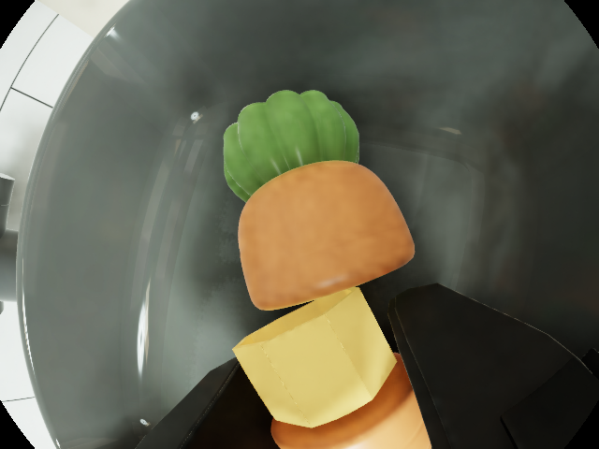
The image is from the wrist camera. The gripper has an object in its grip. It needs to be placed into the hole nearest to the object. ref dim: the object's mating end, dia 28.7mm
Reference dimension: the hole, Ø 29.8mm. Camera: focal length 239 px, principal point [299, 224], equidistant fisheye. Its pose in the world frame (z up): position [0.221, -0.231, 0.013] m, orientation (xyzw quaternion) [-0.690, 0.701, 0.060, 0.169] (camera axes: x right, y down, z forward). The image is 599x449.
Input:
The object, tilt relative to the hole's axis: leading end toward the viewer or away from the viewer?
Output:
toward
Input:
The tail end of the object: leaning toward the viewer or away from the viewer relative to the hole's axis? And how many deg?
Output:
away, 2 degrees
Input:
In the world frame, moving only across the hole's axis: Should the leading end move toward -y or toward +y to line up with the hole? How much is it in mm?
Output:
-y, 10.0 mm
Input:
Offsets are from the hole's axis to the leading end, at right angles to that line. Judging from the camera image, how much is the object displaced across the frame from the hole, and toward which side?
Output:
10.6 mm toward the left
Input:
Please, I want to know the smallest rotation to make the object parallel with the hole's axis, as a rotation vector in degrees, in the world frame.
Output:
[-2, 5, -9]
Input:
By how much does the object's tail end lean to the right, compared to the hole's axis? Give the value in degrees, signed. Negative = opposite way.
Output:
10
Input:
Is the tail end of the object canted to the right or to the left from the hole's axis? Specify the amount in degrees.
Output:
right, 10 degrees
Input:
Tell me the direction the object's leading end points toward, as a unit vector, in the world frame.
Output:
[0.88, 0.47, 0.08]
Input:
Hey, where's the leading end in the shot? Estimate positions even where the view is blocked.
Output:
[295, 316]
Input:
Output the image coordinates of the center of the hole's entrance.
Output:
[337, 287]
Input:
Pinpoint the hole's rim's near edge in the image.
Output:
[348, 287]
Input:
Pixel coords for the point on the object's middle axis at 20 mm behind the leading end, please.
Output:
[336, 387]
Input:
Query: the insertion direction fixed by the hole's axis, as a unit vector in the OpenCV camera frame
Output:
[-0.30, -0.92, 0.26]
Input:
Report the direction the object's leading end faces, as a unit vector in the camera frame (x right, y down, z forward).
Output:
[-0.46, -0.86, 0.22]
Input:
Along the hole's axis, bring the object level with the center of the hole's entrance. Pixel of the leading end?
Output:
[290, 302]
